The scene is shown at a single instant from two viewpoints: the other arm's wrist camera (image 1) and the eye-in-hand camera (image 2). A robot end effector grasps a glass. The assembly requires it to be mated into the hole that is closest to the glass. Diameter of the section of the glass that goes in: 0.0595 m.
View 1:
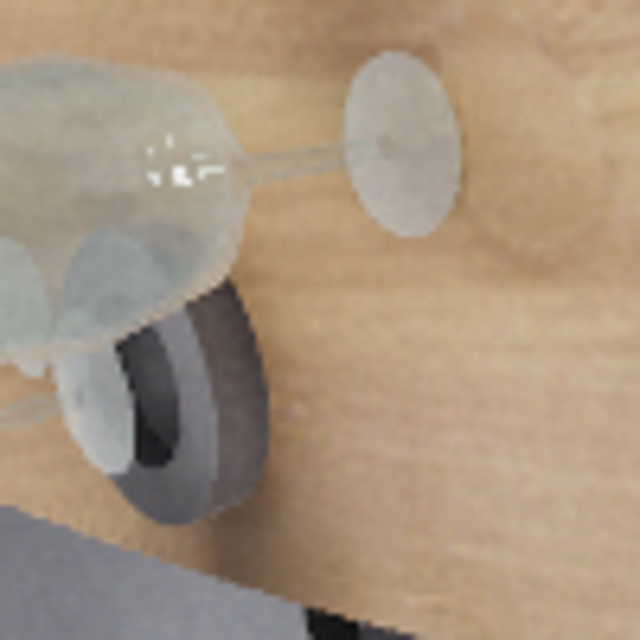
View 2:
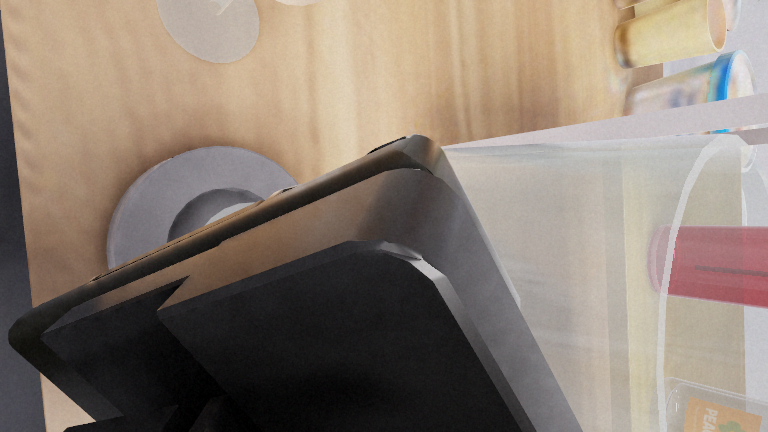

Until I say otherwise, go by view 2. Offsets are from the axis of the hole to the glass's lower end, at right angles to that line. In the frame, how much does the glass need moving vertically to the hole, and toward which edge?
5.2 mm, toward the top edge

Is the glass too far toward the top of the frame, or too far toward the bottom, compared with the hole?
Too far toward the bottom

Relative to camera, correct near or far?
Near

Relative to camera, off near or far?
Far

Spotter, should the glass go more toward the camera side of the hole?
Yes
